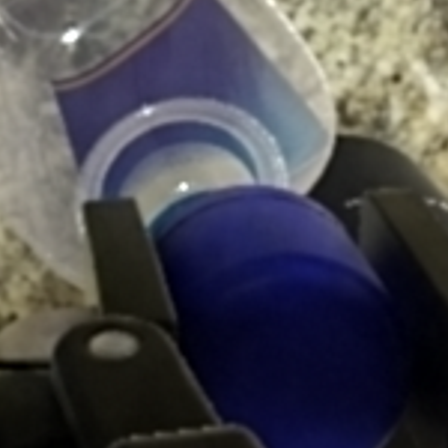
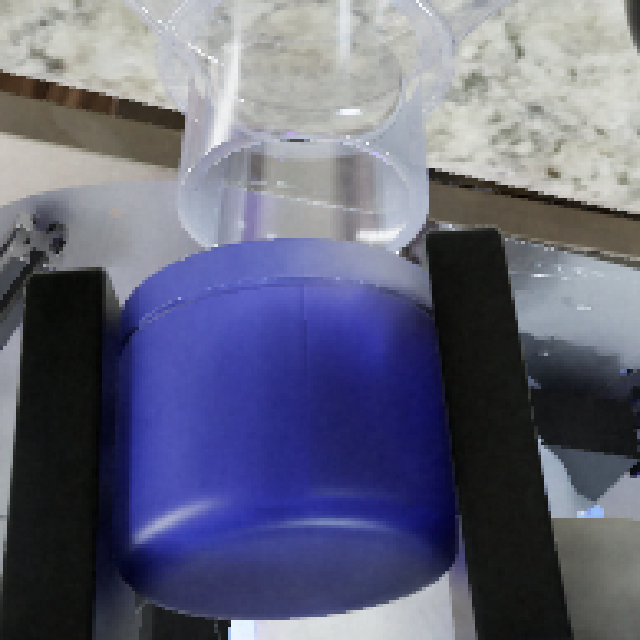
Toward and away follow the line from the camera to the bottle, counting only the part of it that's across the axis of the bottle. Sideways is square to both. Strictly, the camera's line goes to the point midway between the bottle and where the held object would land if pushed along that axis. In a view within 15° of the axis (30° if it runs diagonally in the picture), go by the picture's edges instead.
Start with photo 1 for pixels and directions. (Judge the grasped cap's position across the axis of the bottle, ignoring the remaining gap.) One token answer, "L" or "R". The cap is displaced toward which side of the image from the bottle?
R
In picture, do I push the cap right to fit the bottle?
No
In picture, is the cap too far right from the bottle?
Yes
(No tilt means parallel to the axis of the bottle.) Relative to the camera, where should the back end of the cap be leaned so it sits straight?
Away from the camera
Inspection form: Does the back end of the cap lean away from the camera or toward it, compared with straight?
The back end leans 6° toward the camera.
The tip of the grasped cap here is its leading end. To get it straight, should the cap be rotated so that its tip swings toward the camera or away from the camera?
Toward the camera
